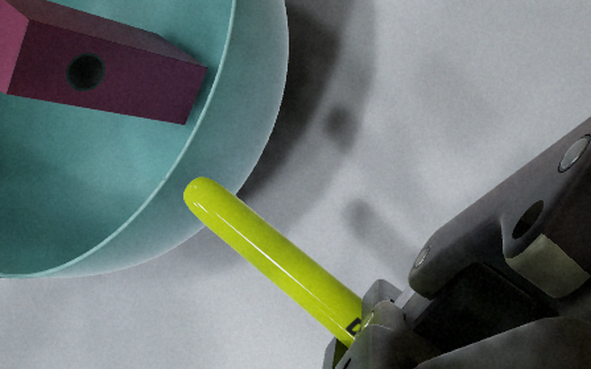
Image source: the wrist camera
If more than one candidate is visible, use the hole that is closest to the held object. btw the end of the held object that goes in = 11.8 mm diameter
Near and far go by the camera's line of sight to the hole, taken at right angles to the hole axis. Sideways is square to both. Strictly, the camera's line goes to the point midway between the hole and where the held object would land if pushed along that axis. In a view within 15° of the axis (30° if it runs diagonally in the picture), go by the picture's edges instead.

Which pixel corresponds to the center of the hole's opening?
(86, 72)

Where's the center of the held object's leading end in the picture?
(193, 187)

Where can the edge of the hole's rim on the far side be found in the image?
(97, 82)

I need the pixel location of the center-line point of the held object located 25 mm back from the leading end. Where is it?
(255, 239)

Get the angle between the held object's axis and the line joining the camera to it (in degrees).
62

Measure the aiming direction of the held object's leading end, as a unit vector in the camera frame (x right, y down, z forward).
[-0.76, -0.58, 0.30]

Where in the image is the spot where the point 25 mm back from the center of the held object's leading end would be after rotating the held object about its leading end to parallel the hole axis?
(245, 232)

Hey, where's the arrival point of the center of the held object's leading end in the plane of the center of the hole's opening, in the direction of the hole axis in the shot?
(60, 72)

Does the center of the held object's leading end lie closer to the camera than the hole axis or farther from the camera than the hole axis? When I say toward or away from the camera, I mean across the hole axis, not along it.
Closer

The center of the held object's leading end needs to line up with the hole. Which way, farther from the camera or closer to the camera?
Farther

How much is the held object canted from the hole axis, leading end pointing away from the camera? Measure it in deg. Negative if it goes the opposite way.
-15

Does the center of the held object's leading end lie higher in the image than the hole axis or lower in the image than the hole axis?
Lower

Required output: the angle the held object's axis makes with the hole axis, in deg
15
